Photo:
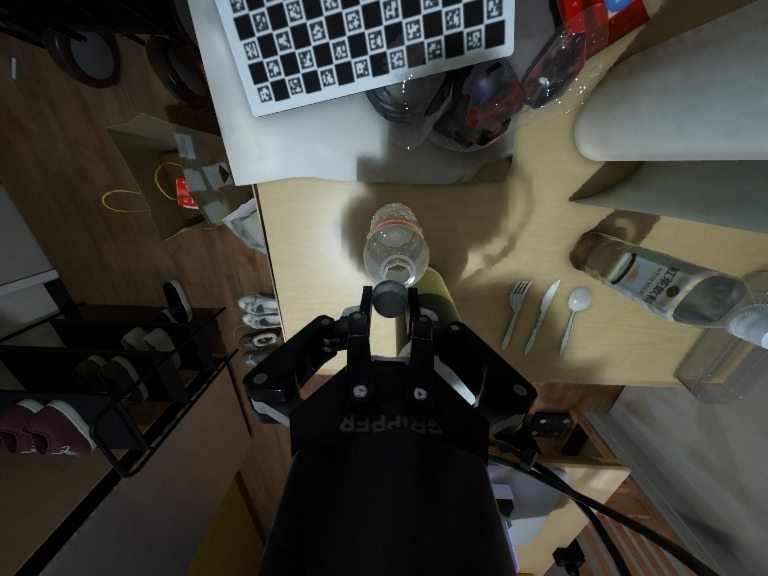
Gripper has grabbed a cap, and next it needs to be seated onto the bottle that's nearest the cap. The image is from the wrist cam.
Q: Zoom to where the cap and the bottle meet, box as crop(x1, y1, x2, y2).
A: crop(330, 230, 430, 330)
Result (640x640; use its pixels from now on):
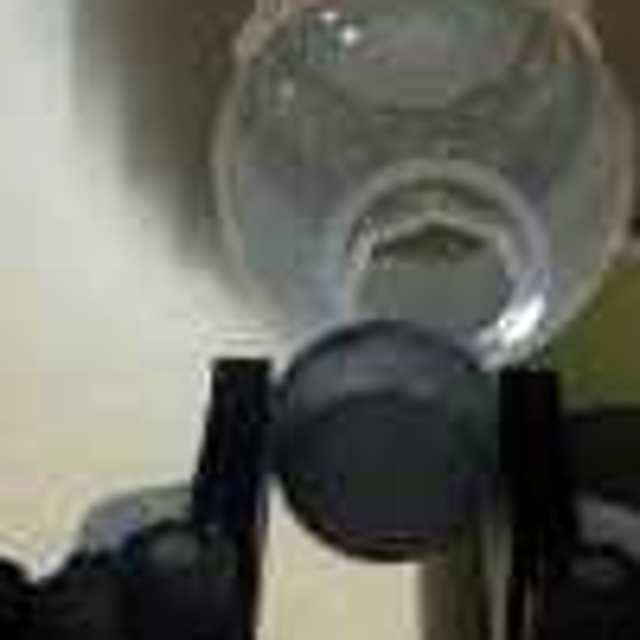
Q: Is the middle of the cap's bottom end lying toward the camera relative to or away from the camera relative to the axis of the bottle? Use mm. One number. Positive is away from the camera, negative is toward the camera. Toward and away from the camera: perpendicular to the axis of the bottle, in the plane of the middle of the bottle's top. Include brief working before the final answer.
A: Leading end at (386, 426), bottle at (436, 299)
Gap along the axis ≈ 15.4 mm
Pushed straight on, it lands at (386, 371)
Its miss has a component of 69.7 px away from the camera
Scale that way ≈ 6.97 px/mm
Offset = 69.7 / 6.97 = 10.0 mm
Answer: 10.0
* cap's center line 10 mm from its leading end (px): (385, 472)
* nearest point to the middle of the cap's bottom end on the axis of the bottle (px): (439, 351)
